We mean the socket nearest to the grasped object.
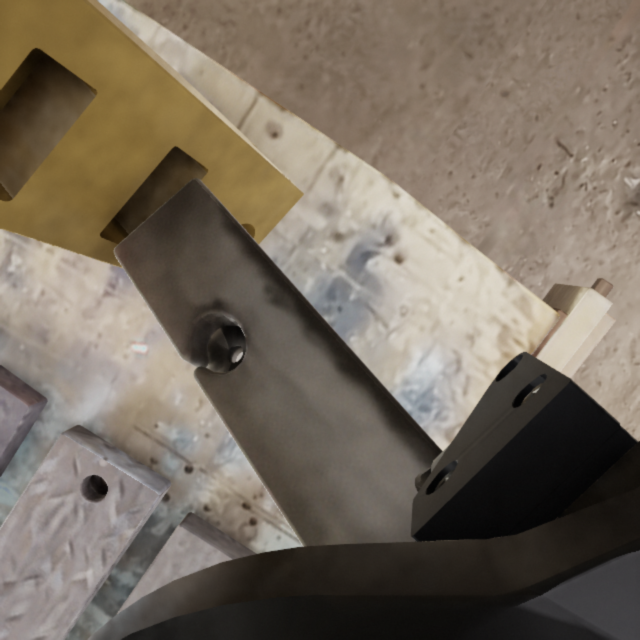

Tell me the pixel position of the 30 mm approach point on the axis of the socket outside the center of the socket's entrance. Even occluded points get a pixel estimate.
(201,253)
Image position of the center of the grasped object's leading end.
(167,227)
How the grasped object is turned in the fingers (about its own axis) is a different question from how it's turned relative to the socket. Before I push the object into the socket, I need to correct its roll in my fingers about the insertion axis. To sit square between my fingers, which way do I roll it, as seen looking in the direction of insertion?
Counterclockwise
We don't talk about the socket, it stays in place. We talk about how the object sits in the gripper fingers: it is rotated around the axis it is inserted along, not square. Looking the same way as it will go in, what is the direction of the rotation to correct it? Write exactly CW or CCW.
CCW
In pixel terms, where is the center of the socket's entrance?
(155,202)
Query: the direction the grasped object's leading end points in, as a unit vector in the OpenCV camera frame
[-0.57, -0.64, 0.51]
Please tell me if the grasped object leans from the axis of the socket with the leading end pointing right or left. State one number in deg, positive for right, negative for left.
3
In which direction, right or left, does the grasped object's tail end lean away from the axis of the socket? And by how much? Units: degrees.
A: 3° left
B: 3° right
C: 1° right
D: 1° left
A
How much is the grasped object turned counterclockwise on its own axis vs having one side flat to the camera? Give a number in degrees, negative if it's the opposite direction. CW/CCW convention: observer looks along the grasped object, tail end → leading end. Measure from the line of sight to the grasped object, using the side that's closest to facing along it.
8
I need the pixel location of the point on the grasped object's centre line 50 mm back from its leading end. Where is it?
(234,312)
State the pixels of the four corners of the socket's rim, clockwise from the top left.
(174,145), (209,170), (138,252), (97,236)
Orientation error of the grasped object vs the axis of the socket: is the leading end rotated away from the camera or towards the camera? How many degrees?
away, 11°
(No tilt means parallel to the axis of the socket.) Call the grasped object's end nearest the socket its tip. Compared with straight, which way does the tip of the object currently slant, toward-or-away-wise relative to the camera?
Away from the camera
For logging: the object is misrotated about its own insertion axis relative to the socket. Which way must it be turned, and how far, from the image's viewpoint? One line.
counterclockwise 8 degrees
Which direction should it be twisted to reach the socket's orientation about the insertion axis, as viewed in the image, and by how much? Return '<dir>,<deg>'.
counterclockwise,8
